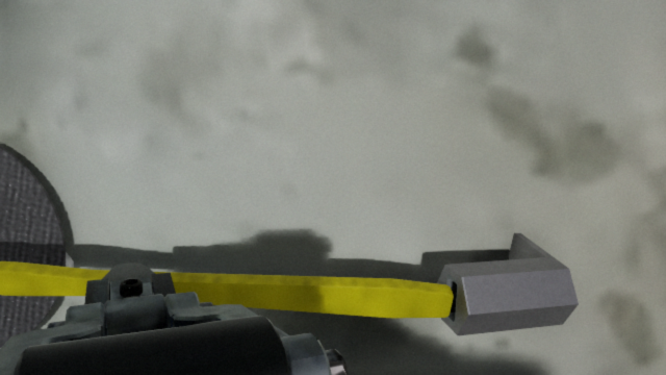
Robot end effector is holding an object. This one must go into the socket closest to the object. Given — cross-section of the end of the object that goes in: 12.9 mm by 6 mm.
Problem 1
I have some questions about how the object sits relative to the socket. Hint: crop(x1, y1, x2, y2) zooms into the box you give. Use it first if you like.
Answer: crop(330, 195, 510, 375)
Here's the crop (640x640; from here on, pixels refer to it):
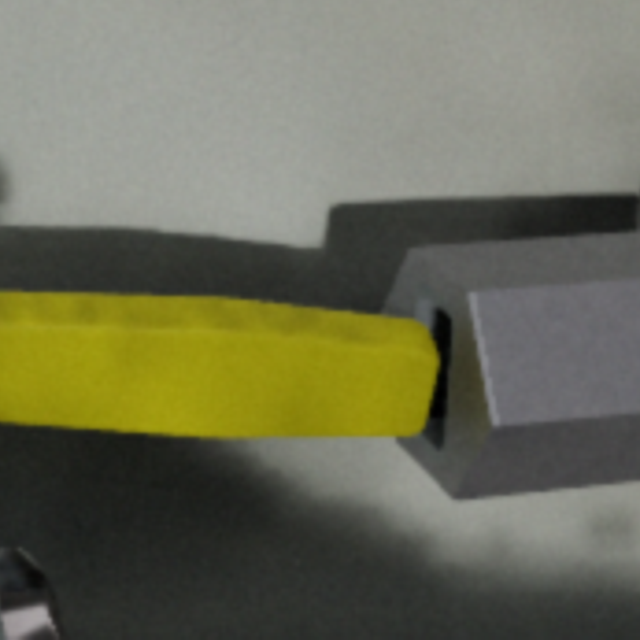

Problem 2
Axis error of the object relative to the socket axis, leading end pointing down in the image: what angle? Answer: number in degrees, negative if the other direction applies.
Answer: +8

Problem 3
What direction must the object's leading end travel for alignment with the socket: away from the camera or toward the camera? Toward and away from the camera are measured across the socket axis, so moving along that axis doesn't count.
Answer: Away

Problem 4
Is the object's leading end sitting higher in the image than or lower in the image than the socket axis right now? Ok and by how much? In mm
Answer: Lower, 0.7 mm

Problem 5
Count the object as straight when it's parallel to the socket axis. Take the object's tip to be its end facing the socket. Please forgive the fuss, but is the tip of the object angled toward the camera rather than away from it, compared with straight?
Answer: Yes

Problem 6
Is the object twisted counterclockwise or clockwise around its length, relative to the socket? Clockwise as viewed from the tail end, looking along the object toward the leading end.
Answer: Clockwise

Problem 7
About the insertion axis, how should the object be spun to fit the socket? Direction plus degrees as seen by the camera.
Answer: CCW 13°

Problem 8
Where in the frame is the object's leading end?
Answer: [427, 378]

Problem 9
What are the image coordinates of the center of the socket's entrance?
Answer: [430, 371]

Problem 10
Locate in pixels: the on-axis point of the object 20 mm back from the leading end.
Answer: [223, 367]

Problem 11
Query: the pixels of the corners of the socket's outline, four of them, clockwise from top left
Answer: [417, 289], [452, 317], [443, 455], [408, 422]

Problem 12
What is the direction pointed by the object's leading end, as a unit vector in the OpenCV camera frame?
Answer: [1.00, 0.07, 0.06]

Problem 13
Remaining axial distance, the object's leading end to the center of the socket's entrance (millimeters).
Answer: 2.1 mm

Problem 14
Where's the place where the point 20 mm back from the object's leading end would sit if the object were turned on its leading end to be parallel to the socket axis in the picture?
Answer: [232, 396]
